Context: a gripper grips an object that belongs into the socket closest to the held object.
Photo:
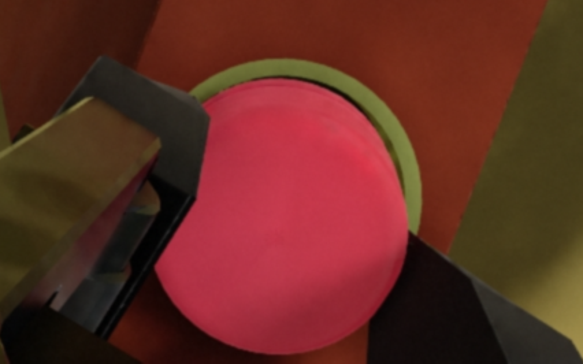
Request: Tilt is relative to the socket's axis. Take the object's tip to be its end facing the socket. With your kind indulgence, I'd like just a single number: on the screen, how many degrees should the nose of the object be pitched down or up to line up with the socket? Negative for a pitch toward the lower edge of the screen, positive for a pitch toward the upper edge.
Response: -7°
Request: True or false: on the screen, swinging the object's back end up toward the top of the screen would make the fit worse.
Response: False
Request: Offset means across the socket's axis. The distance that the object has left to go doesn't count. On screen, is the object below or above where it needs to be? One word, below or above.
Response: above
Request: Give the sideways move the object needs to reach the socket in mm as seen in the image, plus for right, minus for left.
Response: +0.9 mm
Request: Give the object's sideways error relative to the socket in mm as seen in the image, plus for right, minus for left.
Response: -0.9 mm
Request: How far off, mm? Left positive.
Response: 0.9 mm
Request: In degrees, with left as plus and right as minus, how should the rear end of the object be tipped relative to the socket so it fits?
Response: -6°
